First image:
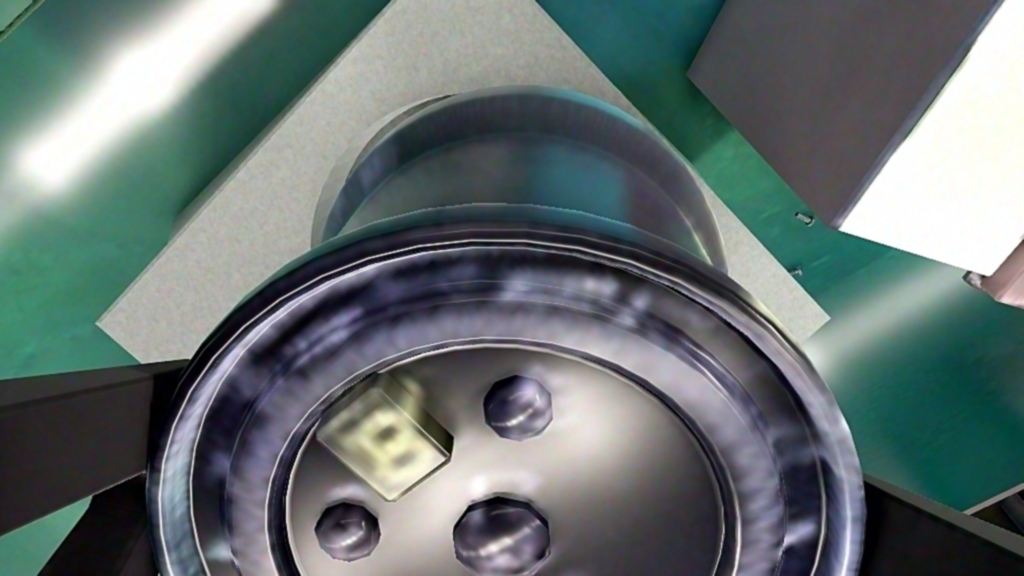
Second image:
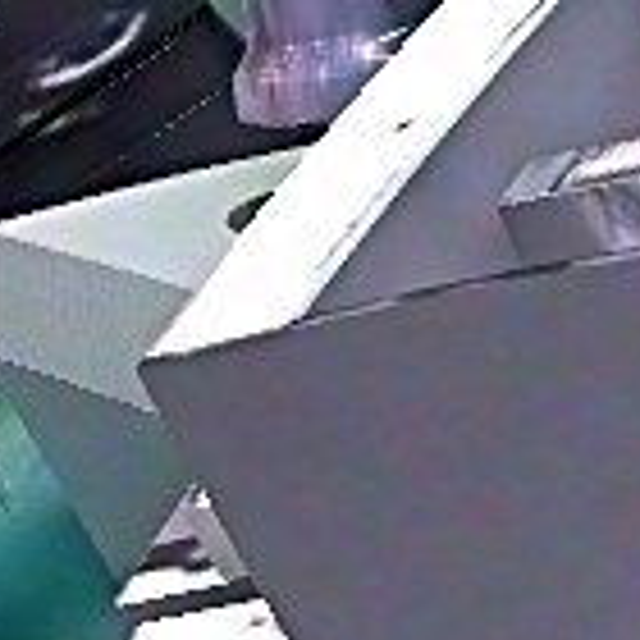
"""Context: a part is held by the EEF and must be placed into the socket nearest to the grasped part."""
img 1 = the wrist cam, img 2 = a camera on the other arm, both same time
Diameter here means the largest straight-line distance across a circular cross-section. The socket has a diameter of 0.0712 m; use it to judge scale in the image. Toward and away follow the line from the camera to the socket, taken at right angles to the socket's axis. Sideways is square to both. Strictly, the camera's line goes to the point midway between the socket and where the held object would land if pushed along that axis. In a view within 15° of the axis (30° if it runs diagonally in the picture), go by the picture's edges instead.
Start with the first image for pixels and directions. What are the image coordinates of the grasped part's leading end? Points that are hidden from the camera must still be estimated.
(521, 279)

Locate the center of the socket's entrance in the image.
(469, 257)

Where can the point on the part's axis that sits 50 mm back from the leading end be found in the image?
(509, 435)

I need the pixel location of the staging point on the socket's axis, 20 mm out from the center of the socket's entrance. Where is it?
(464, 277)

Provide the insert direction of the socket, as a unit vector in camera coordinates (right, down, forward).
[0.01, -0.24, 0.97]

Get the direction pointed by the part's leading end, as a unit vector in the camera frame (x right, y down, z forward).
[0.04, -0.40, 0.91]

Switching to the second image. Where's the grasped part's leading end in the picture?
(389, 88)

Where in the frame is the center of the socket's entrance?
(372, 209)

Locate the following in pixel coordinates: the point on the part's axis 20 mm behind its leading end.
(383, 7)

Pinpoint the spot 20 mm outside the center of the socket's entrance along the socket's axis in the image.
(379, 131)

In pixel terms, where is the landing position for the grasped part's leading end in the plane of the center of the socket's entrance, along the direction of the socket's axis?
(377, 221)

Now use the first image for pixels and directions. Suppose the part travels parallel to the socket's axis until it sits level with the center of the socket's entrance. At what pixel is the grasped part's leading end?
(520, 245)

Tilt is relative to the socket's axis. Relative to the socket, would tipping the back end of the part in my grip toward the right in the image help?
Yes

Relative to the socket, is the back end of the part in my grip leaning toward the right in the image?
No

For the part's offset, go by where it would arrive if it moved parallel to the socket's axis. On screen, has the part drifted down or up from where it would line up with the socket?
Up

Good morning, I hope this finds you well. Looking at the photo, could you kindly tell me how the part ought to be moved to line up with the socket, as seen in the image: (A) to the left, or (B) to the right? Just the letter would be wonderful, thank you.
A

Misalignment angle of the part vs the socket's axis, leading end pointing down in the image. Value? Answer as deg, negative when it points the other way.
-10

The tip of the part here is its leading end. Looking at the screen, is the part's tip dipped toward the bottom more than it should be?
No

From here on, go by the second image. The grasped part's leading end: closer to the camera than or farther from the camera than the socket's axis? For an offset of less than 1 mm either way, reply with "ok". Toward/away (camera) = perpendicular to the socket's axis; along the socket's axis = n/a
Closer

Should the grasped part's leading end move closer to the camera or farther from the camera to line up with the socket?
Farther
